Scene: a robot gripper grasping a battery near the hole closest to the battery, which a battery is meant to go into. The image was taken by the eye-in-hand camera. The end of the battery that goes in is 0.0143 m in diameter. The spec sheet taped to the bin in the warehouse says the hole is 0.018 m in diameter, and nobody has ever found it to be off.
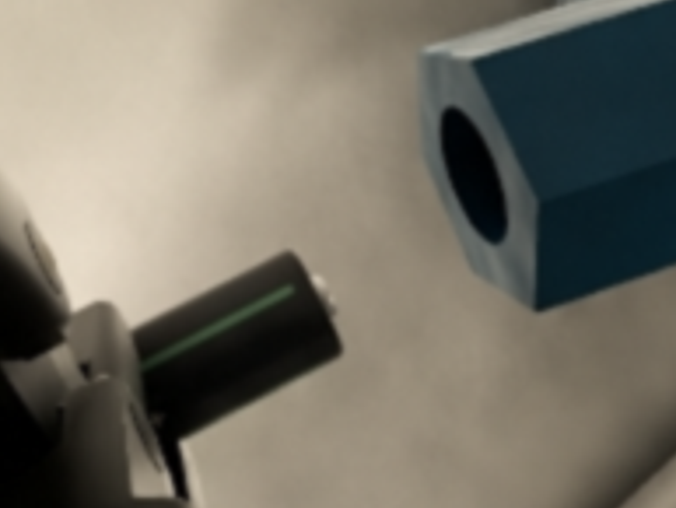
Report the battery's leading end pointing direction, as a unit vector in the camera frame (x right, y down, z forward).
[0.90, -0.44, 0.07]
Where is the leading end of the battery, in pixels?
(328, 293)
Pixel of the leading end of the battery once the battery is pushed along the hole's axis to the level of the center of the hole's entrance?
(495, 237)
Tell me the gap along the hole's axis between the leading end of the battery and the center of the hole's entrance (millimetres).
22.1 mm
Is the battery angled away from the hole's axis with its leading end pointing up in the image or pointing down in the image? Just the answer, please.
Up
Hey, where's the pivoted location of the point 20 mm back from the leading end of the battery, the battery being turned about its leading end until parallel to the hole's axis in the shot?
(169, 347)
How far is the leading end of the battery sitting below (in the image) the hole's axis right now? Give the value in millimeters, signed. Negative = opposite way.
8.1
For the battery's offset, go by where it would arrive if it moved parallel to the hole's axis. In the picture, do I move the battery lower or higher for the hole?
Move it higher in the picture.
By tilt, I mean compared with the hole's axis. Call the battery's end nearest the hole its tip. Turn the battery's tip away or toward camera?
away
